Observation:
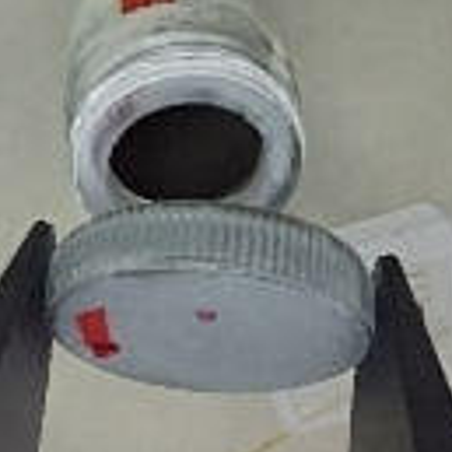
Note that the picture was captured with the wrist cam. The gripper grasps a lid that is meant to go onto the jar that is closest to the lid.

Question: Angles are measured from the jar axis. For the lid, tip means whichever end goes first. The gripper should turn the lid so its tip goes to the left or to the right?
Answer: So the tip goes to the left.
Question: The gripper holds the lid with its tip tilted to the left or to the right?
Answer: The tip is tilted to the right.
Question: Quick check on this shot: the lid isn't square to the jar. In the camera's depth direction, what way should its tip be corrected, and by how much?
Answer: Away from the camera, 16°
